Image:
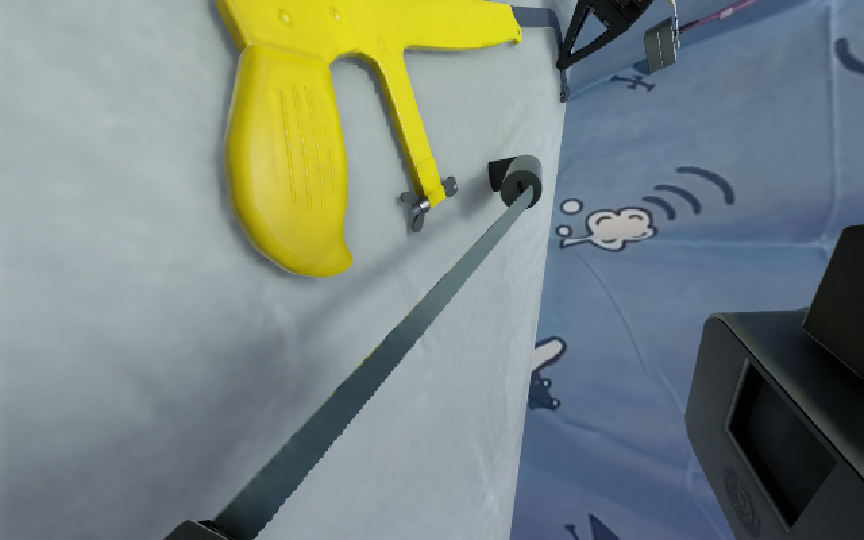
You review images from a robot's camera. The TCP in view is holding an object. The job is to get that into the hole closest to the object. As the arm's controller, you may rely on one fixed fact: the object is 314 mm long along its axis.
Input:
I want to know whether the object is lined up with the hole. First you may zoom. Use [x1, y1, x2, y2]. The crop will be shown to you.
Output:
[460, 100, 600, 240]
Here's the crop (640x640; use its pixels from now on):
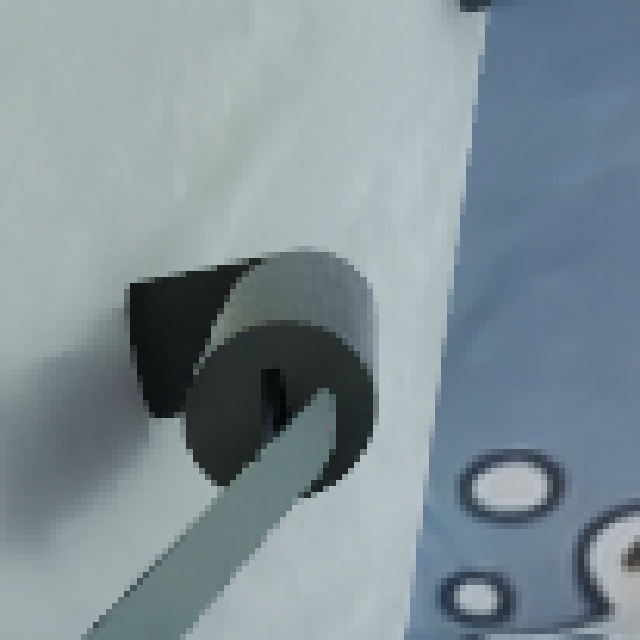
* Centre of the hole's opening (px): (277,416)
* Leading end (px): (333,418)
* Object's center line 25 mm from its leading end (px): (278,480)
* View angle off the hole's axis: 17°

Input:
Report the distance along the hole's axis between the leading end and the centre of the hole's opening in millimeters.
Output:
Can't tell exactly from this far: probably 0 to 20 mm. A closer look would settle it.
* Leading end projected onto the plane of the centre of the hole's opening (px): (334,407)

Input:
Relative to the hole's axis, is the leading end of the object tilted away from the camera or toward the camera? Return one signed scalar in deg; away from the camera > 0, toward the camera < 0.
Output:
-4

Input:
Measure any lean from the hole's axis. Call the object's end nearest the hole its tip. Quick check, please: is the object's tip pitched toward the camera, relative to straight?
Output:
Yes

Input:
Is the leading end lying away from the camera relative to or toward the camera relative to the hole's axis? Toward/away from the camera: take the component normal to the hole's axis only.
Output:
Toward

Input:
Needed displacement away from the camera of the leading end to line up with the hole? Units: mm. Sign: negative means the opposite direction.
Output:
1.9

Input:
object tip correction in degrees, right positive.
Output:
-14

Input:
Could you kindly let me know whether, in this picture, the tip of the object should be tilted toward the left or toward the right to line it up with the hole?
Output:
The tip should be tilted toward the left.
